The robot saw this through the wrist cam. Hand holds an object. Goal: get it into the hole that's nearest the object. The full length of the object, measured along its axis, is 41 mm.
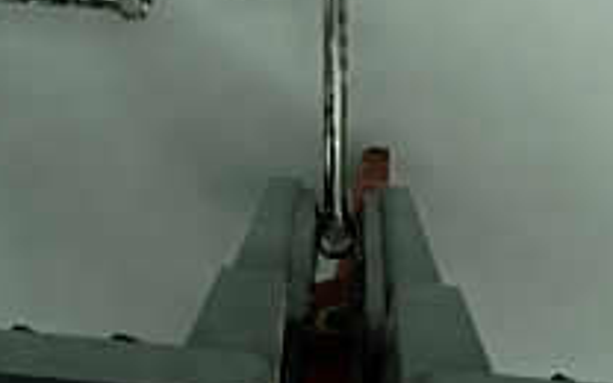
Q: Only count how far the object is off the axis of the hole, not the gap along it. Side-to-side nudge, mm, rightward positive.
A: 1.4 mm
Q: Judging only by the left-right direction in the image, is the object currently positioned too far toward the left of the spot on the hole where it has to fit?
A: Yes
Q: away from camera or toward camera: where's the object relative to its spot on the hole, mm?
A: away from camera, 2.2 mm
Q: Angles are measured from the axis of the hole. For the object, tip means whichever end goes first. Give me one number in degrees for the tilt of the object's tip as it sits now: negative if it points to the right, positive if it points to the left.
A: +9°
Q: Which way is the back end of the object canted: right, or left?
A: It's canted right.
